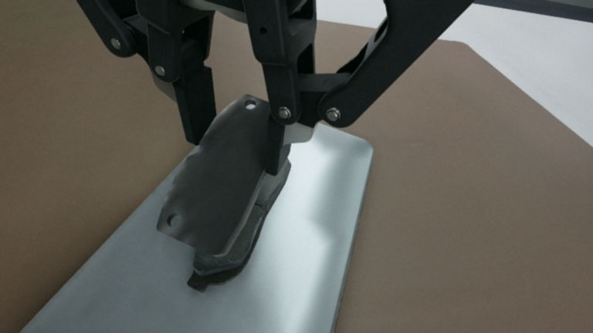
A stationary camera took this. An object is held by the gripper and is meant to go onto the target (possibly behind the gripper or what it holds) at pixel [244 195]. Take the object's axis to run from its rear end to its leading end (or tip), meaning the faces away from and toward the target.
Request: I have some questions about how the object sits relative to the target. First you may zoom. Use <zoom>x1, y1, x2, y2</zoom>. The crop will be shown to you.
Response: <zoom>50, 3, 380, 333</zoom>
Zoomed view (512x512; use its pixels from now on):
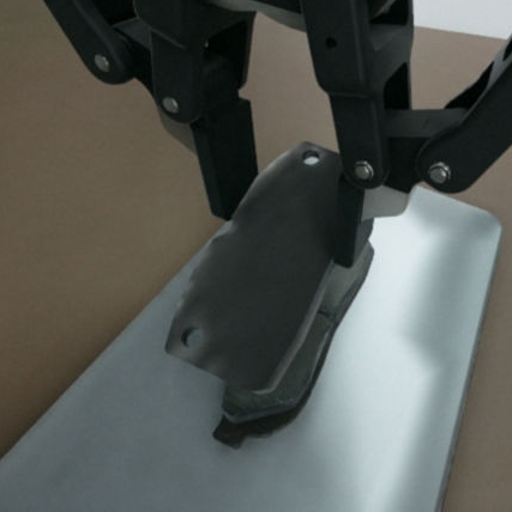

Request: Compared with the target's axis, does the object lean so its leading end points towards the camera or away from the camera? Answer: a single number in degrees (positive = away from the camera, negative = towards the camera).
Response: 16

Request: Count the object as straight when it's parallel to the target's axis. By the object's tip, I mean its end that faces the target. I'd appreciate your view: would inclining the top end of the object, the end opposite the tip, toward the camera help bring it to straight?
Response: No

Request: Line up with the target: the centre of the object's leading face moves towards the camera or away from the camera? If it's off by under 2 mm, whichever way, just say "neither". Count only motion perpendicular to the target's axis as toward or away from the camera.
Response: away

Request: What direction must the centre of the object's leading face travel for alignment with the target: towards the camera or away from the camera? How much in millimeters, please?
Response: away, 4.7 mm

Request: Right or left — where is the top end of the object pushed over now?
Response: It is pushed over to the left.

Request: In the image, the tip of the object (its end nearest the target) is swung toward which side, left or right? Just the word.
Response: right
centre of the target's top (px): (301,298)
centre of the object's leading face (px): (303,270)
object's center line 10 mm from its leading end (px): (299,259)
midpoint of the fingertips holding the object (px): (292,229)
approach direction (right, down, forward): [-0.16, 0.64, 0.75]
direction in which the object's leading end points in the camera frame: [-0.04, 0.40, 0.91]
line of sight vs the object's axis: 23°
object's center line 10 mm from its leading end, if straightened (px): (304,252)
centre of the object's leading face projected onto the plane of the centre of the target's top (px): (302,308)
